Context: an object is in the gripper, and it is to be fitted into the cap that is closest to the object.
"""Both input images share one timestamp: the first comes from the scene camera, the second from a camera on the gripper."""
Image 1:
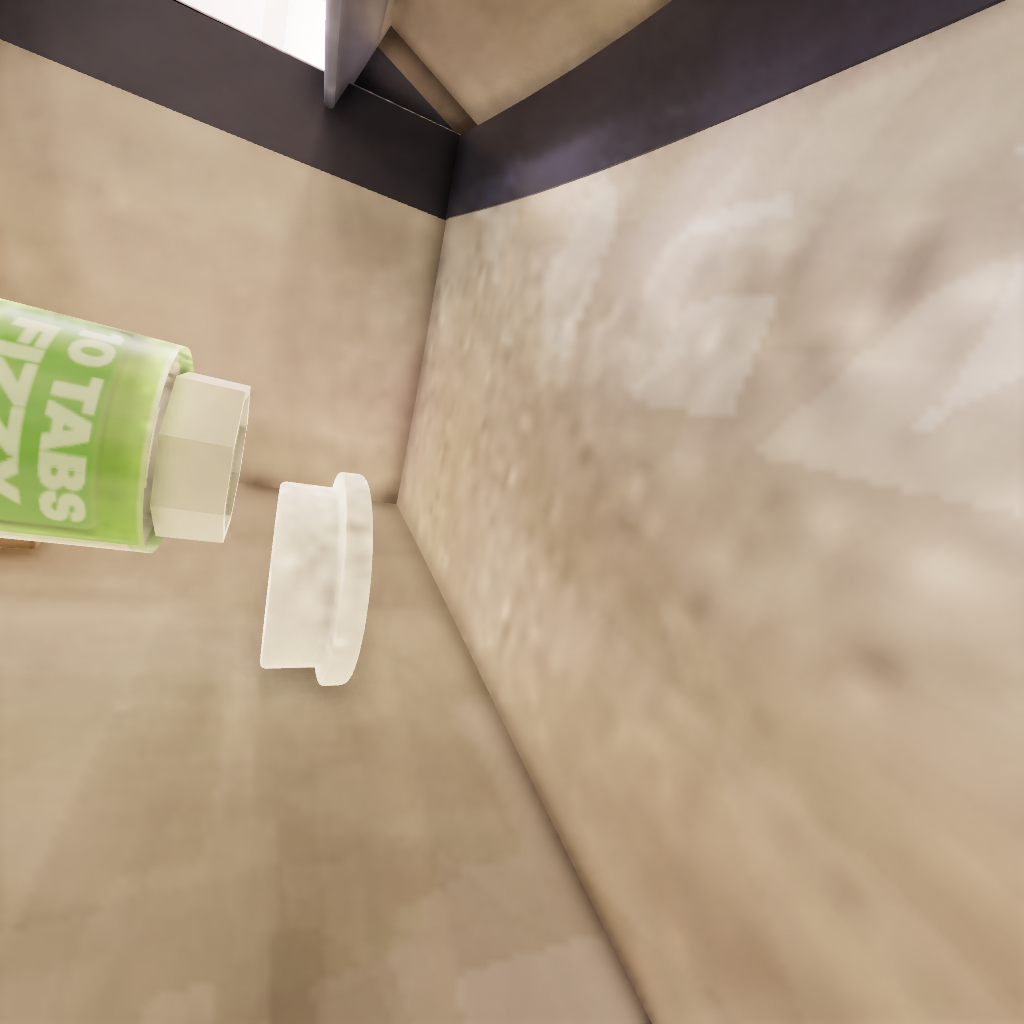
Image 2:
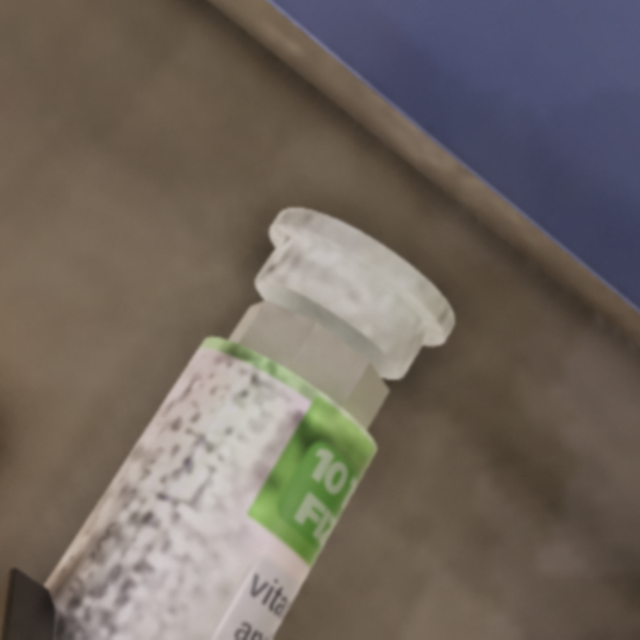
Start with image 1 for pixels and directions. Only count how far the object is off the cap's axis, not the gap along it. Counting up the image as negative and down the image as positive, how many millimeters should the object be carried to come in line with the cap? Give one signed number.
+16.3 mm

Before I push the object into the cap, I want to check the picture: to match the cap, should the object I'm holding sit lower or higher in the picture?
lower

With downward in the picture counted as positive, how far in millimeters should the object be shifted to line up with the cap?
+16.3 mm

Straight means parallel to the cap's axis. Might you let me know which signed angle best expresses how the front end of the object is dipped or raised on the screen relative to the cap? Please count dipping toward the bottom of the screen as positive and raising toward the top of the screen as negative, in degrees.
+3°

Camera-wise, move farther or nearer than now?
Farther

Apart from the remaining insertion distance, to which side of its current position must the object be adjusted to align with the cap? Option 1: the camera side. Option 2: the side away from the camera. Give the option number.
2
